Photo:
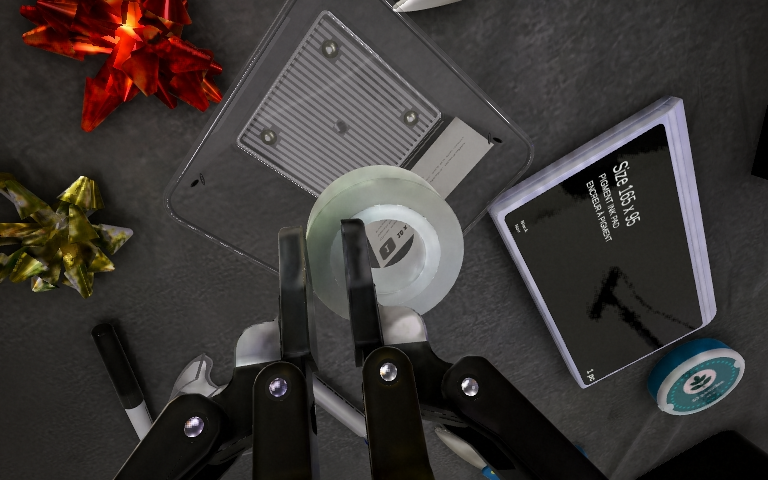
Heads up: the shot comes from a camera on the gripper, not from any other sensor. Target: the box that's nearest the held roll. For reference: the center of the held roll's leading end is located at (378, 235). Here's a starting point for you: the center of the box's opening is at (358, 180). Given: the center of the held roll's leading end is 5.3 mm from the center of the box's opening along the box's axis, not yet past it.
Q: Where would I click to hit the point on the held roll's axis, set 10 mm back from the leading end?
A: (382, 246)
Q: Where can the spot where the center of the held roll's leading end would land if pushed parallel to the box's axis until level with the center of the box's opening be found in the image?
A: (376, 229)
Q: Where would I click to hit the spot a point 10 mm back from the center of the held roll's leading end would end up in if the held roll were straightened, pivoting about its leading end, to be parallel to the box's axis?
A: (383, 249)
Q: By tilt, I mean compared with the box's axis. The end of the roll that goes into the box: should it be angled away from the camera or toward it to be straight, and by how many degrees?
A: Toward the camera, 7°
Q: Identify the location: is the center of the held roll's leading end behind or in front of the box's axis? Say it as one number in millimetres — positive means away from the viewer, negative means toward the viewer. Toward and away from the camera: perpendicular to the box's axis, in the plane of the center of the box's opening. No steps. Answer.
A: 21.1
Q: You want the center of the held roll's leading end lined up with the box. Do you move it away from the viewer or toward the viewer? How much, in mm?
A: 21.1 mm toward
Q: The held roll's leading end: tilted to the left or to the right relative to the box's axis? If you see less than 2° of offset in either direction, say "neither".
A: neither
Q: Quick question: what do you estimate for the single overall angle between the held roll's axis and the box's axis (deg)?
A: 7
